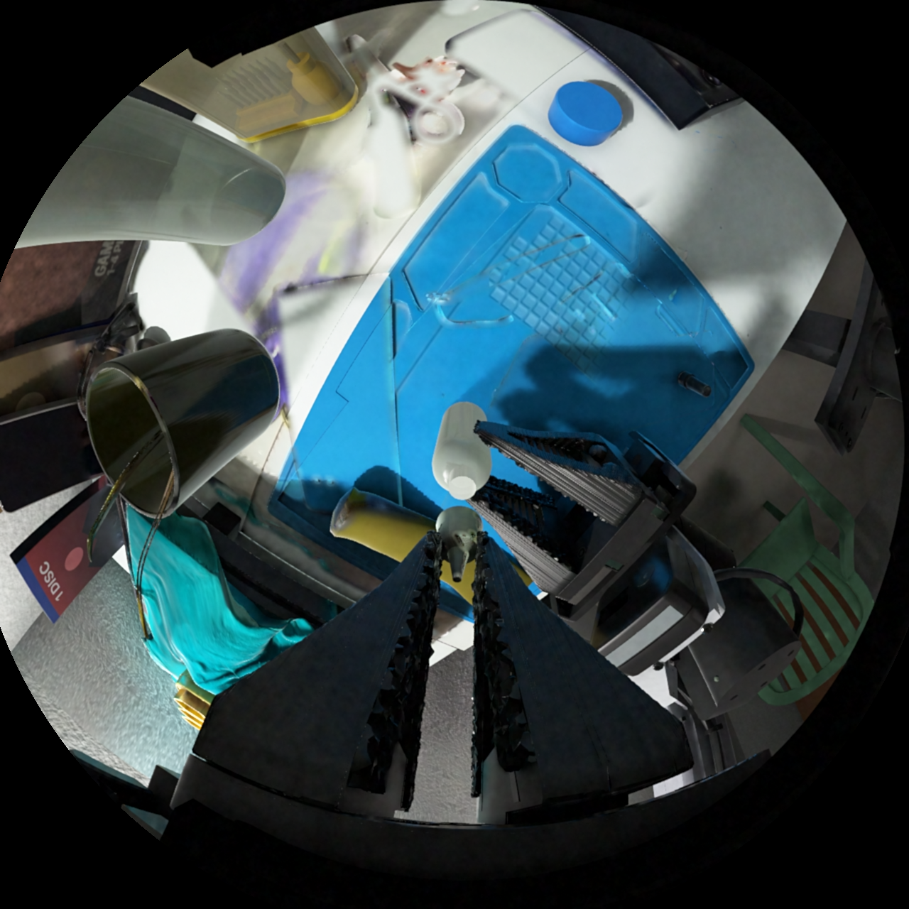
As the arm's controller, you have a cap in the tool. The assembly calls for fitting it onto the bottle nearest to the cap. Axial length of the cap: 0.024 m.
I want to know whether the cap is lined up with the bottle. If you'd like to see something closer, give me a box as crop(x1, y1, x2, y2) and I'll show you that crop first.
crop(350, 440, 530, 620)
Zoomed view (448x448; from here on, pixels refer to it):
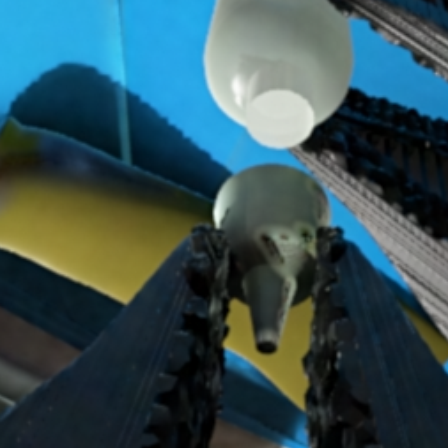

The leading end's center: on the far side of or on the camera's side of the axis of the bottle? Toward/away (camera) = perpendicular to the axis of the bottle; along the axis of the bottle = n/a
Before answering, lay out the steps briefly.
Leading end at [273, 209], bottle at [279, 119]
Gap along the axis ≈ 26.8 mm
Pushed straight on, it lands at [278, 103]
Its miss has a component of 15.8 px towards the camera
Scale that way ≈ 5.47 px/mm
Offset = 15.8 / 5.47 = 2.9 mm
So: camera's side

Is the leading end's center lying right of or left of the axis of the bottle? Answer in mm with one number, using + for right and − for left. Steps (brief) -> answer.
Leading end at [273, 209], bottle at [279, 119]
Gap along the axis ≈ 26.8 mm
Pushed straight on, it lands at [278, 103]
Its miss has a component of 1.5 px left
Scale that way ≈ 6.4 px/mm
Offset = 1.5 / 6.4 = 0.2 mm
So: -0.2

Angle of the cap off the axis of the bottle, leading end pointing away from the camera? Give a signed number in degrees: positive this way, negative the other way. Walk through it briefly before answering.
If it were straight, the cap would be seen about 38° from end-on
It's seen about 39° from end-on
Its rear end leans 39 - 38 = 1° away from the camera, so its leading end points towards the camera
So: -1
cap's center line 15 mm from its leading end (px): [268, 290]
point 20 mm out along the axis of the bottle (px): [276, 196]
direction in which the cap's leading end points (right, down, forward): [0.05, -0.45, 0.89]
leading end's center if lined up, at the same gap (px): [274, 227]
